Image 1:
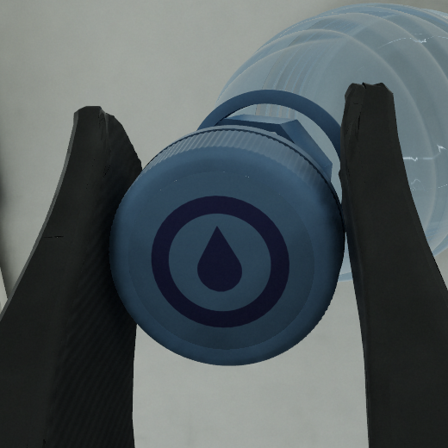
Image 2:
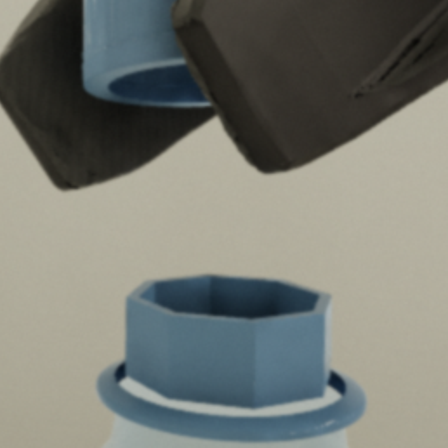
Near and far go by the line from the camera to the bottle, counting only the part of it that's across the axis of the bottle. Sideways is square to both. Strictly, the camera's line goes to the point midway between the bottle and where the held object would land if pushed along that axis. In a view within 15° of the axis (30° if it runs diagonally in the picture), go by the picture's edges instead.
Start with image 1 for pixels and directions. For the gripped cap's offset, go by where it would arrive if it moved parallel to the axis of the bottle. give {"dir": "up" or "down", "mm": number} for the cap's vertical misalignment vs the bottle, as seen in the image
{"dir": "down", "mm": 5.2}
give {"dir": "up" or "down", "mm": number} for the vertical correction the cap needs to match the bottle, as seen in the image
{"dir": "up", "mm": 5.2}
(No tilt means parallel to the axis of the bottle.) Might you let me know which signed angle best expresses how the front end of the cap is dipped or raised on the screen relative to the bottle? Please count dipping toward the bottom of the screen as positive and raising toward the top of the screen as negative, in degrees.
-11°
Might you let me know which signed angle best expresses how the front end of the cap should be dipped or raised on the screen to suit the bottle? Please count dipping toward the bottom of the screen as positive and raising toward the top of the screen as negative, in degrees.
+11°
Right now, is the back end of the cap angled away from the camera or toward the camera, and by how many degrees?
Toward the camera, 9 degrees
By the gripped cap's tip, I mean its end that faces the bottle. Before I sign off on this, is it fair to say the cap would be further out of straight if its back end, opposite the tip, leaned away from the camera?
No
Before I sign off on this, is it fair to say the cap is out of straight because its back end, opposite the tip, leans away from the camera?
No
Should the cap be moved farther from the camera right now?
Yes
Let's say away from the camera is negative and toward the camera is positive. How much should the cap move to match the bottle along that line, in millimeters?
-5.9 mm
